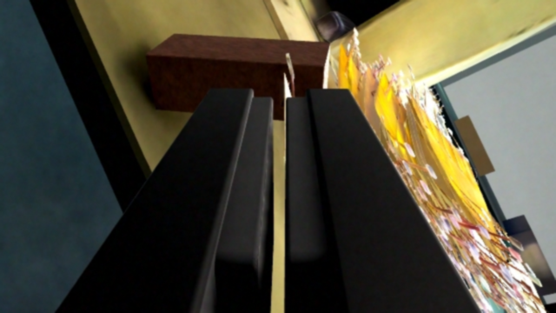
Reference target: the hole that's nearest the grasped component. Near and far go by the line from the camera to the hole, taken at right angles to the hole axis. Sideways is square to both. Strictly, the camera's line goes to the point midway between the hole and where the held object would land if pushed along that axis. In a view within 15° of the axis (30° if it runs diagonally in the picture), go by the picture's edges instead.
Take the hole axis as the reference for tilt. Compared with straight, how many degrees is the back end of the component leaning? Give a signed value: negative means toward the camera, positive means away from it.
-4.0°
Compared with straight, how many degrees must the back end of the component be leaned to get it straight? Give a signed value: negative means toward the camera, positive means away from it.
+4.0°
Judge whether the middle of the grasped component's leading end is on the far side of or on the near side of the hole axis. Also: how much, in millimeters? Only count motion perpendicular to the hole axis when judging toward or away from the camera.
12.5 mm to the near side
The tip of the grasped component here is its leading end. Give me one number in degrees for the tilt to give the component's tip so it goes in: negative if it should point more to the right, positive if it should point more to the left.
-9.5°
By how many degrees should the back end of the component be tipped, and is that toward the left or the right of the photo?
9.5°, toward the left.
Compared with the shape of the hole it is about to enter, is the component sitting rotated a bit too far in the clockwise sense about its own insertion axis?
No
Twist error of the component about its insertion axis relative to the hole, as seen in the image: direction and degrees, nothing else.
counterclockwise 15.0°
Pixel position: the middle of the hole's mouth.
(285, 94)
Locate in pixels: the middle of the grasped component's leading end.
(289, 62)
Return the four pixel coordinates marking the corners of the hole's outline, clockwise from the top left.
(280, 81), (291, 82), (290, 107), (280, 106)
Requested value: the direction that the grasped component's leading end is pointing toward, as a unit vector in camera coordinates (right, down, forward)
[0.00, -0.55, 0.84]
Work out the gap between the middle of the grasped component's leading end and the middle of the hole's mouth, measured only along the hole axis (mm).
1.1
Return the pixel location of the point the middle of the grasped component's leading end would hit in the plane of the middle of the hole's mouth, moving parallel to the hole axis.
(290, 61)
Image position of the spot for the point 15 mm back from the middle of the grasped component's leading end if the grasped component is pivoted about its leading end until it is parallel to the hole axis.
(282, 79)
